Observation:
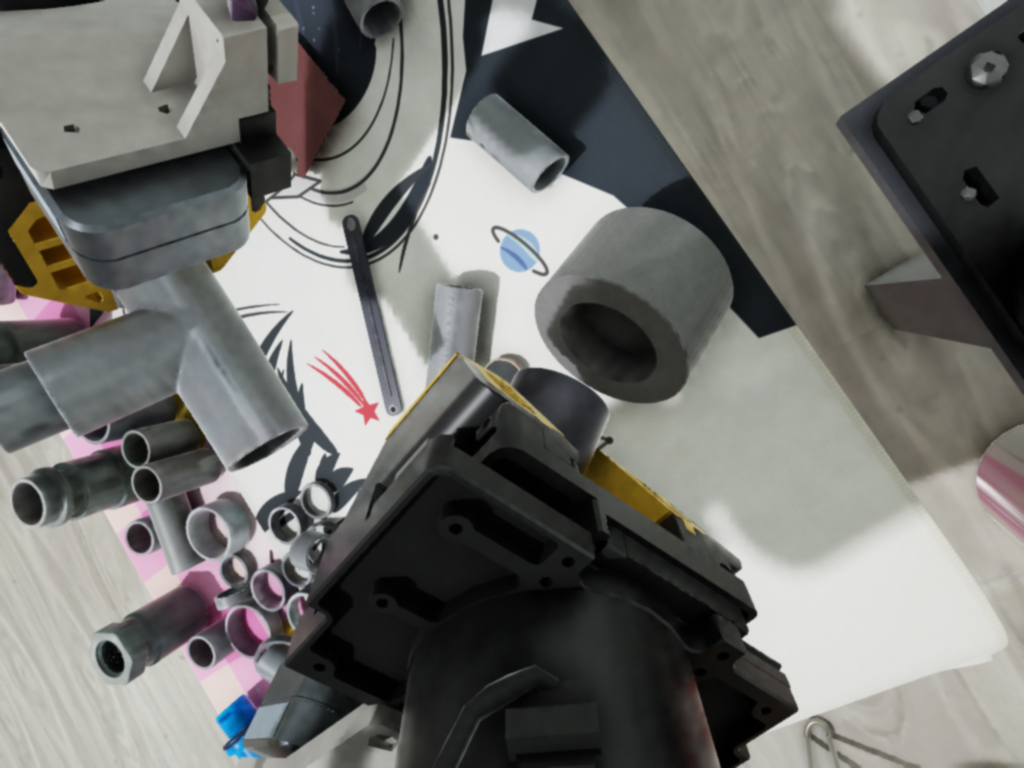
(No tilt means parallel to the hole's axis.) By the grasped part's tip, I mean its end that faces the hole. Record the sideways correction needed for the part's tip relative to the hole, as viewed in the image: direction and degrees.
Right, 9°
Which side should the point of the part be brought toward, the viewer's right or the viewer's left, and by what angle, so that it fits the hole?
The viewer's right, 9°
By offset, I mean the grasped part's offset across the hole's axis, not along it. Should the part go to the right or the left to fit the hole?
It should go to the right.
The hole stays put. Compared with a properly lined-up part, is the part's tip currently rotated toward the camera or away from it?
The tip is rotated 5° toward the camera.
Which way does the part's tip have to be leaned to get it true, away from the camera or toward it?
Away
